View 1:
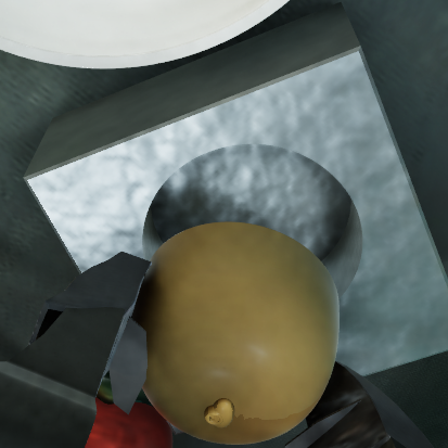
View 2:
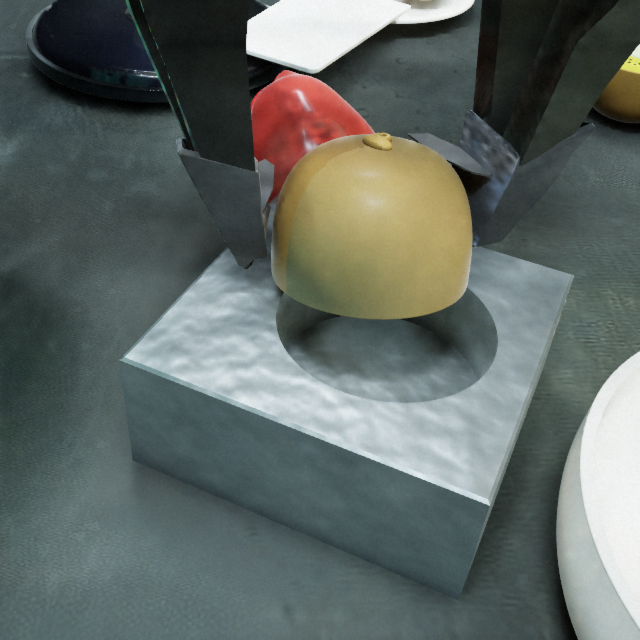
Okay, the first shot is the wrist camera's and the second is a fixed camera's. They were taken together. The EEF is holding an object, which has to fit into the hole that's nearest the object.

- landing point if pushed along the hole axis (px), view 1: (237, 280)
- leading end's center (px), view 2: (369, 274)
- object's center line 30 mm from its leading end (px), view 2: (378, 151)
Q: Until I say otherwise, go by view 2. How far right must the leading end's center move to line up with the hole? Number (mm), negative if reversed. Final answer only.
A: 6
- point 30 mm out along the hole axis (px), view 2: (404, 214)
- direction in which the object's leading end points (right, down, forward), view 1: [0.13, -0.56, 0.82]
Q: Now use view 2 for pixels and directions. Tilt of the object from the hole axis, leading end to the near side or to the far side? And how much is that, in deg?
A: near side, 11°
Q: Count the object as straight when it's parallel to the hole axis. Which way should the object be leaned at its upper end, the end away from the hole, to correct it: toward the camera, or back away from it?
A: Toward the camera
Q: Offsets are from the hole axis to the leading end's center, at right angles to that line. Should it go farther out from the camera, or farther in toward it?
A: Farther in toward the camera, 8 mm.
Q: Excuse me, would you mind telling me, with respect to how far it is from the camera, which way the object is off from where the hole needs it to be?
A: Too far from the camera
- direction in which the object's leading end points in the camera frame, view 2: [-0.03, 0.87, 0.50]
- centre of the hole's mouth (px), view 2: (387, 321)
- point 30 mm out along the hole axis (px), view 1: (253, 326)
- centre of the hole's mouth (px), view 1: (250, 245)
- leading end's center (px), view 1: (237, 296)
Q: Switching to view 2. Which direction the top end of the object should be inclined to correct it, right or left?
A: It should be inclined to the right.
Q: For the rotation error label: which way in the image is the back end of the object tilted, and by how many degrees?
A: Left, 4°
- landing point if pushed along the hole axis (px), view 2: (367, 295)
